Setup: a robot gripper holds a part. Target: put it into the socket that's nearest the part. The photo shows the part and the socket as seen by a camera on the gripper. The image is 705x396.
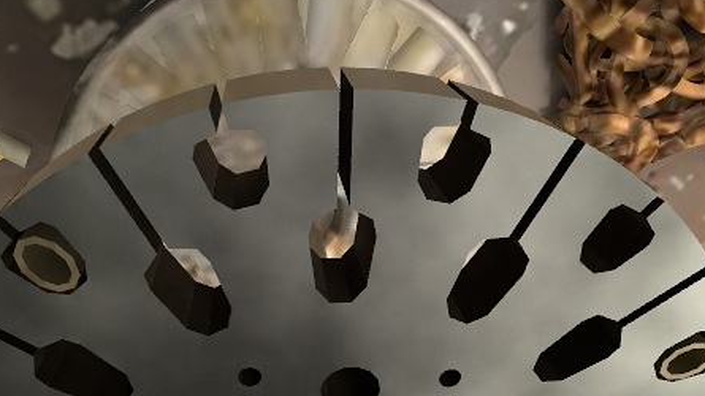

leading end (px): (299, 239)
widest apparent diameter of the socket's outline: 89 px
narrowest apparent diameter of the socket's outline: 81 px
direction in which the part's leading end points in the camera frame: [-0.09, -0.46, 0.88]
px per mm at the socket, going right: 3.5
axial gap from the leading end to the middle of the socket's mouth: 3.3 mm
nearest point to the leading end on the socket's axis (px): (299, 221)
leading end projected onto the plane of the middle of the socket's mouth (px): (298, 234)
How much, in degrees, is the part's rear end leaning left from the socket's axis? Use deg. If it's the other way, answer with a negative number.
+4.4
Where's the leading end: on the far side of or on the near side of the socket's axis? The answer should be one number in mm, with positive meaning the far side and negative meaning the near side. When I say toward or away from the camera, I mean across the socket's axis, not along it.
+5.4
